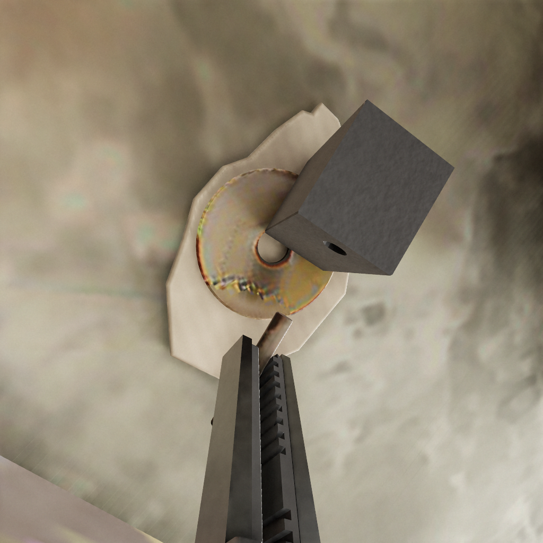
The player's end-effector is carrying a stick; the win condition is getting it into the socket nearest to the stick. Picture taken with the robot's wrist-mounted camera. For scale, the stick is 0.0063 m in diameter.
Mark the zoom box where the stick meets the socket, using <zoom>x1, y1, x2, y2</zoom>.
<zoom>190, 150, 380, 340</zoom>
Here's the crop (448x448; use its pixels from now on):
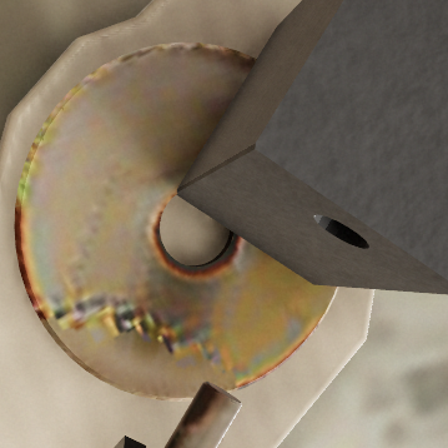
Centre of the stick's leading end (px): (223, 391)
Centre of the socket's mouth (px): (341, 231)
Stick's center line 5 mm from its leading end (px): (205, 422)
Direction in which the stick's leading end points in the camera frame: [0.51, -0.86, -0.01]
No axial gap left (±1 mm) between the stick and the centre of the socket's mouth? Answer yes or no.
No
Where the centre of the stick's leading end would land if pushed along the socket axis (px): (321, 229)
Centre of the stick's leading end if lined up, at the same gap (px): (238, 402)
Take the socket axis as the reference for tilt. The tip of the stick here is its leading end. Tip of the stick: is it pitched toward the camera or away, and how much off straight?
Toward, 4.7°
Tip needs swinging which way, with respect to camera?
Away from the camera.
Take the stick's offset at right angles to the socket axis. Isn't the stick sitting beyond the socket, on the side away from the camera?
Yes
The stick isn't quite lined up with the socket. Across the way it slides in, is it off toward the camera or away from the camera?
away
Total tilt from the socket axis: 4.7°
